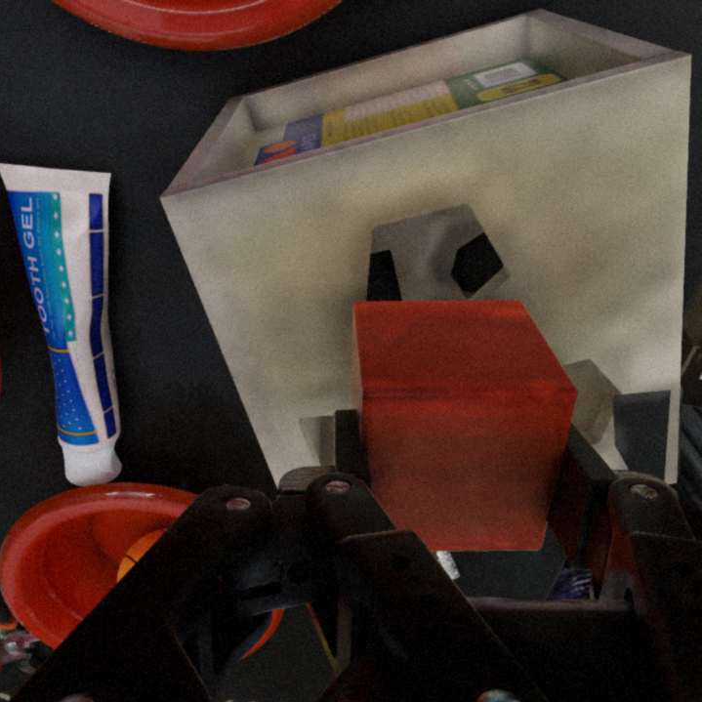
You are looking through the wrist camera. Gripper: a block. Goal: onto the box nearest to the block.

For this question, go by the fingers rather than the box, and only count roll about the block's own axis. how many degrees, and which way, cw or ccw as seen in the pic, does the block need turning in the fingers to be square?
2° cw
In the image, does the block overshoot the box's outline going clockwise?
Yes.
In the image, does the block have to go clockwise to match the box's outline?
No.
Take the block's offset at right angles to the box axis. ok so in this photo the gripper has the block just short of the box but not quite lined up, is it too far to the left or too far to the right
too far to the left
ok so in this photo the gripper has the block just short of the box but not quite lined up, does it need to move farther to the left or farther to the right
farther to the right
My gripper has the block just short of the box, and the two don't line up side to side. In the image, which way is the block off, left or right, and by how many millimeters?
Left, 7.4 mm
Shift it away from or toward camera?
Away
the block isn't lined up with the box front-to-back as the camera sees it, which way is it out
forward, toward the camera
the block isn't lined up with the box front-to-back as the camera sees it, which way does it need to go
back, away from the camera
